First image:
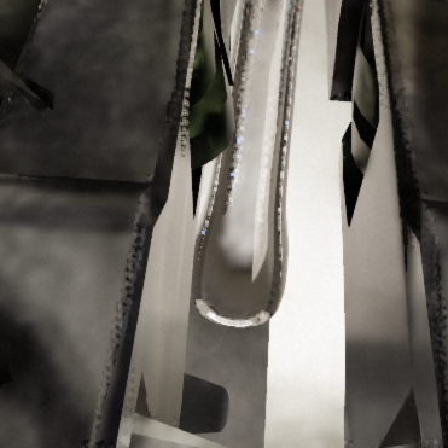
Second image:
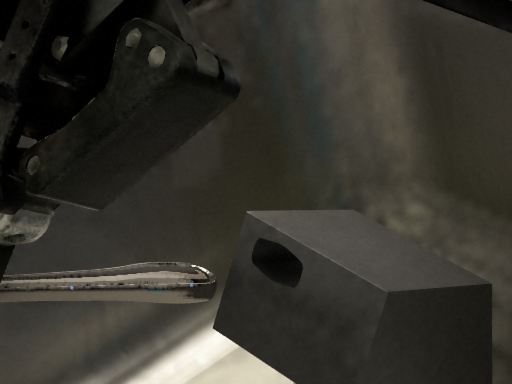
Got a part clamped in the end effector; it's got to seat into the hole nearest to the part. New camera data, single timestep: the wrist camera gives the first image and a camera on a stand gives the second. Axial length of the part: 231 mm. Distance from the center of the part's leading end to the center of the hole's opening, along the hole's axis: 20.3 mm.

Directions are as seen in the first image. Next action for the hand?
Move the part 10.5 mm to the left and 10.5 mm toward the viewer. Then guide it straight in.
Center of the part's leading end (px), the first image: (232, 312)
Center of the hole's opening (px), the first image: (176, 401)
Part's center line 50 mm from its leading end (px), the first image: (251, 159)
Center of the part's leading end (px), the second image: (207, 280)
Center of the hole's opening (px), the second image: (276, 262)
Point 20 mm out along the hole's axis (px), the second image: (236, 264)
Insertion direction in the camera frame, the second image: [0.69, 0.00, 0.73]
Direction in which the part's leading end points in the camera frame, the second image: [0.68, 0.02, 0.73]
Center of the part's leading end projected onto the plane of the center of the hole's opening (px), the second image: (248, 278)
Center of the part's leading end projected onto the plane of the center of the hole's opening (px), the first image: (225, 362)

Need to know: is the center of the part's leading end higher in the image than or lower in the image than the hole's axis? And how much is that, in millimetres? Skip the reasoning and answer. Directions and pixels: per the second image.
Lower, 5.0 mm
